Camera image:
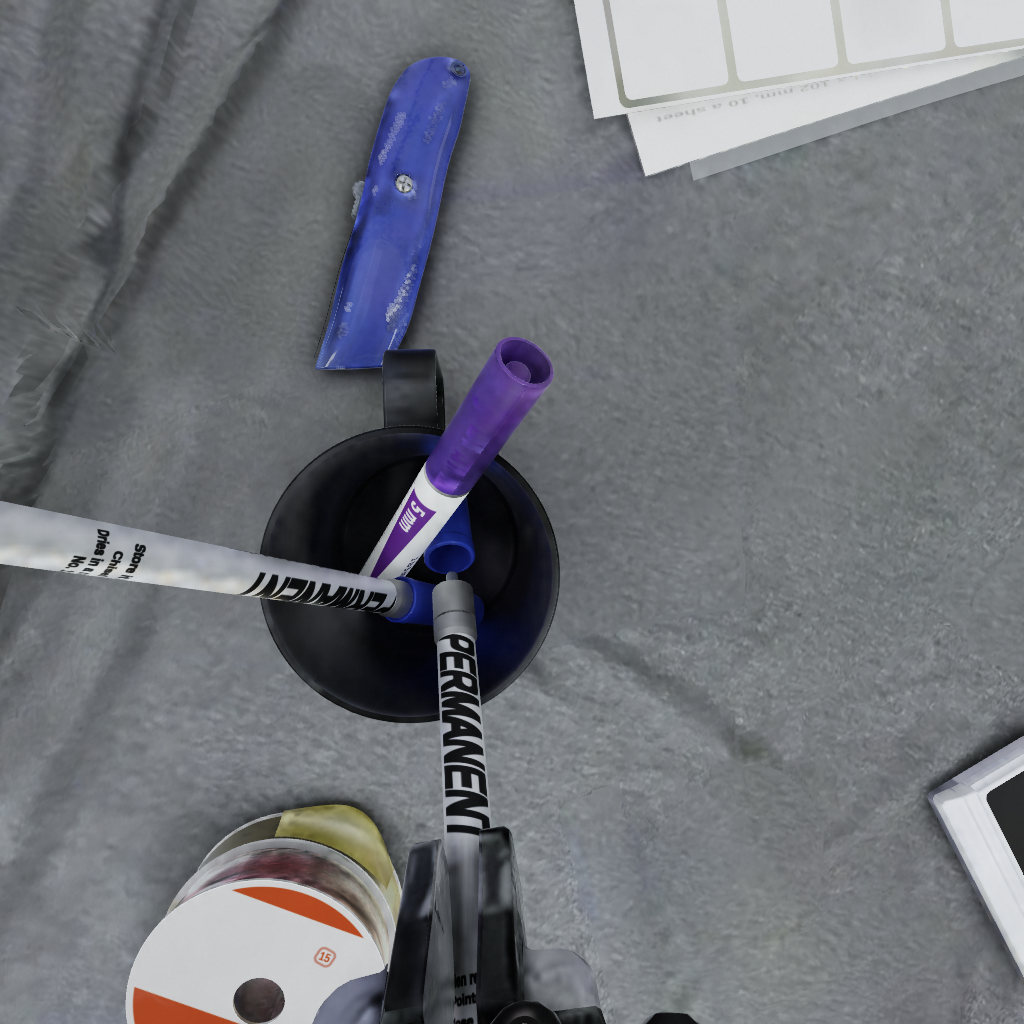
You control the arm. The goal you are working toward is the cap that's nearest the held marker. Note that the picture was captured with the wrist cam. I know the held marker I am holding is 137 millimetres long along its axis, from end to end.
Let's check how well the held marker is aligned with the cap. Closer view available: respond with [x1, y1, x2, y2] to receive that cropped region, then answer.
[350, 510, 540, 700]
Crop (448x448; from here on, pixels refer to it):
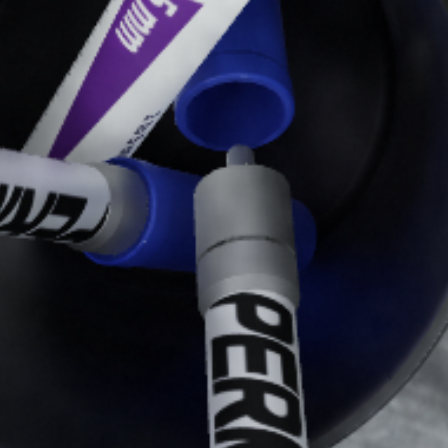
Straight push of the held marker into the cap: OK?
Yes. It's lined up and straight, so slide it straight in.
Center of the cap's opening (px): [235, 114]
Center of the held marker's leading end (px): [239, 147]
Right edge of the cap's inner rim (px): [286, 110]
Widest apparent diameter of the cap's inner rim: 102 px
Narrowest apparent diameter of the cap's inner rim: 66 px
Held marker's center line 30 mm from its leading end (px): [251, 339]
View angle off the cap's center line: 50°
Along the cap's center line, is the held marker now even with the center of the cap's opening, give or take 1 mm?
No
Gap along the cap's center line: 6 mm
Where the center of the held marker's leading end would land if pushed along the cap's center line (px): [237, 115]
